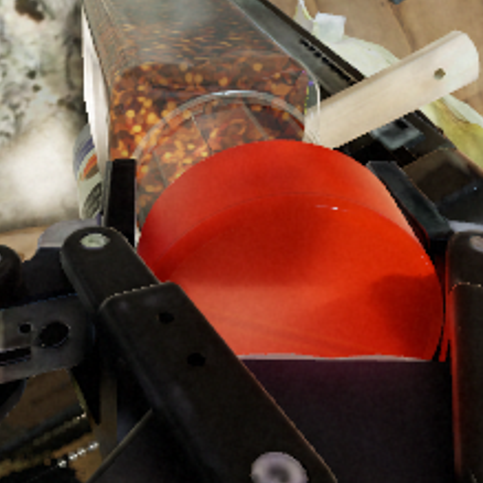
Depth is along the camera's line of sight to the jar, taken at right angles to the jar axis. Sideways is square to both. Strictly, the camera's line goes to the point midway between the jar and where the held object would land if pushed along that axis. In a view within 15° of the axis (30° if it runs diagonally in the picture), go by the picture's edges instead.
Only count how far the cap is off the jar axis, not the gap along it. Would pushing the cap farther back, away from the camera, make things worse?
No
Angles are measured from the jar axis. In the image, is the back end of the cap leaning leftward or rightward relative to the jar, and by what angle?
Leftward, 8.7°
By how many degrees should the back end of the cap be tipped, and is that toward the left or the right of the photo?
8.7°, toward the right.
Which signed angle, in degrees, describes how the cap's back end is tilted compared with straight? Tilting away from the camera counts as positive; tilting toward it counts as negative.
-5.1°
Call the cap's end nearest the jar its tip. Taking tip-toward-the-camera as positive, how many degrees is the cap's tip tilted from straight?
-5.1 degrees
